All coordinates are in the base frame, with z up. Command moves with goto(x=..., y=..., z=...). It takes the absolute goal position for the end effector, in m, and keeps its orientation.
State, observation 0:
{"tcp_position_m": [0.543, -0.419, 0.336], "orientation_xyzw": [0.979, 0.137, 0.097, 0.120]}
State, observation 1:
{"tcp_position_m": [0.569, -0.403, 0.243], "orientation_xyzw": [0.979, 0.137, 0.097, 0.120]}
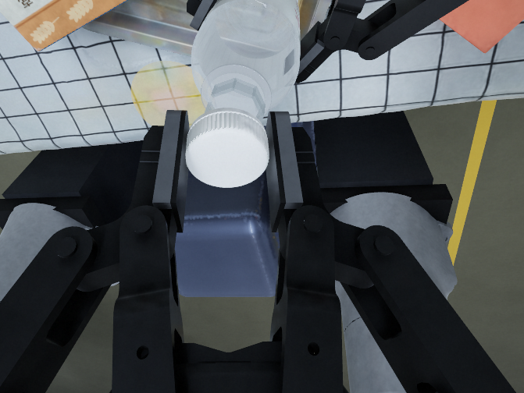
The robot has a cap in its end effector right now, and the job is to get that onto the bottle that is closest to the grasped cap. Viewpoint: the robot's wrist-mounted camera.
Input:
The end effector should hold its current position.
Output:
goto(x=0.569, y=-0.403, z=0.243)
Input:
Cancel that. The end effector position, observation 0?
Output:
[0.543, -0.419, 0.336]
